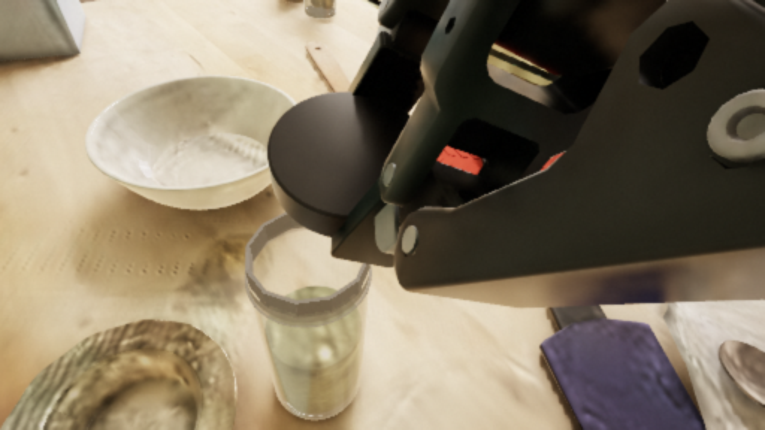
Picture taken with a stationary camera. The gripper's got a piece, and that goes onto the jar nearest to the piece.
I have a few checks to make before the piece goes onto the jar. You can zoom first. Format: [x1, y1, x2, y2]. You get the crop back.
[100, 0, 460, 360]
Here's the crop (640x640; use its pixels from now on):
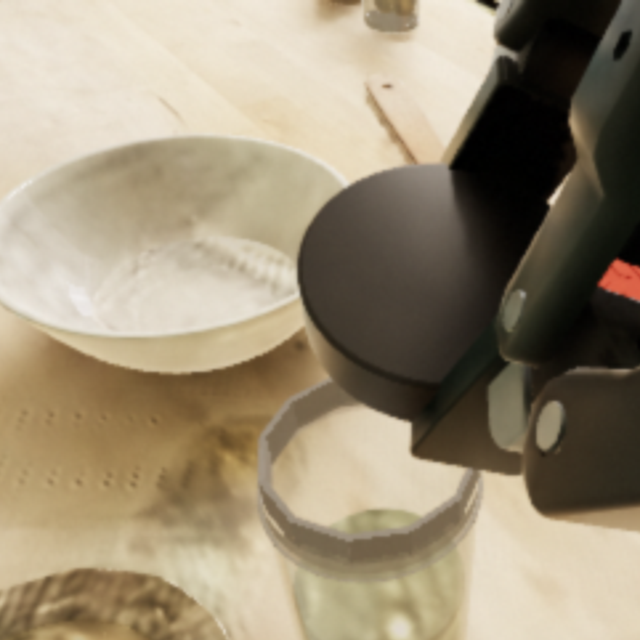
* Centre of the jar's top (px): (369, 445)
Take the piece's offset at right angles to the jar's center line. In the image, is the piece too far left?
No
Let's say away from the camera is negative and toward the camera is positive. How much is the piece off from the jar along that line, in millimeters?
-10 mm
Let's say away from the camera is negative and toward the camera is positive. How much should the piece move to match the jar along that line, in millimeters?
+10 mm
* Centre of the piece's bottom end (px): (443, 307)
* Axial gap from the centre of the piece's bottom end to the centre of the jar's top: 28 mm
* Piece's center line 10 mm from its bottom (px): (447, 272)
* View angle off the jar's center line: 40 degrees
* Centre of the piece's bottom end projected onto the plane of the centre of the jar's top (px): (441, 408)
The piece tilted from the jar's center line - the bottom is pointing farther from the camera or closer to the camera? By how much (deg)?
13 degrees farther
